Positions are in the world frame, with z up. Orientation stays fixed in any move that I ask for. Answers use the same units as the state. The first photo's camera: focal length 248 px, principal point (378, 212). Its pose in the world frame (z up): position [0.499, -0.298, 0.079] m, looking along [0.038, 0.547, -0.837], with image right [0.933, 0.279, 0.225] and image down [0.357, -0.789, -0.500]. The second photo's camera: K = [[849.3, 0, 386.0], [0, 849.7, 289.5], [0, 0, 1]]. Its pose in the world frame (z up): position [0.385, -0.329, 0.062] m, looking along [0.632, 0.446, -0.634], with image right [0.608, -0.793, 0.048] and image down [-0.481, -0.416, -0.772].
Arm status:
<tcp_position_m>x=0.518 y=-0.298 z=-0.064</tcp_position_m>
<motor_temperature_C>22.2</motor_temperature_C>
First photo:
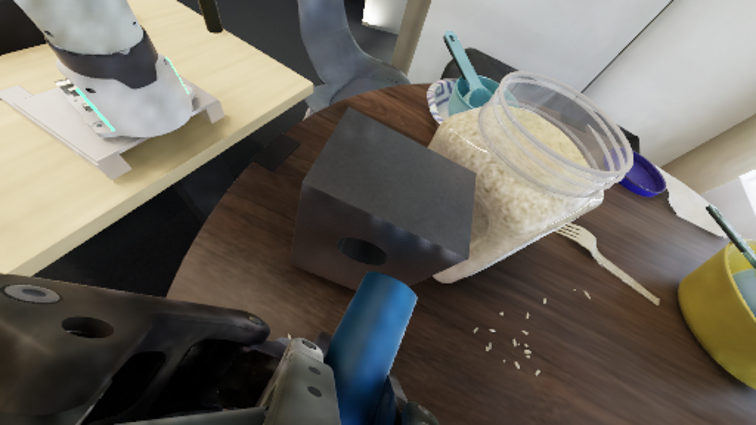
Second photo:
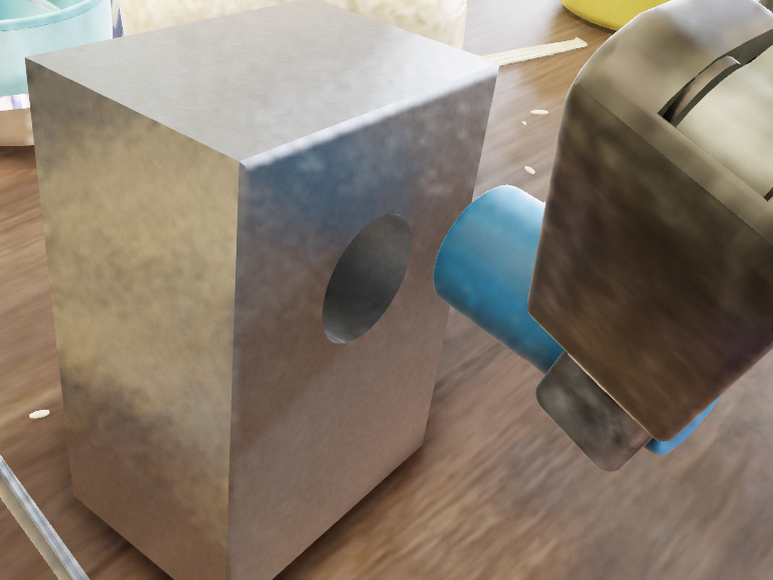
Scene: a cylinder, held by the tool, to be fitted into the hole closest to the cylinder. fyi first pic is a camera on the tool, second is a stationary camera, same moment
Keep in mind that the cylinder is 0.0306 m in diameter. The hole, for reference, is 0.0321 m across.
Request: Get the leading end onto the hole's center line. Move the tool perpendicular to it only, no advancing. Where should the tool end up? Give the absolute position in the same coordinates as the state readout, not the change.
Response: x=0.497 y=-0.298 z=-0.070
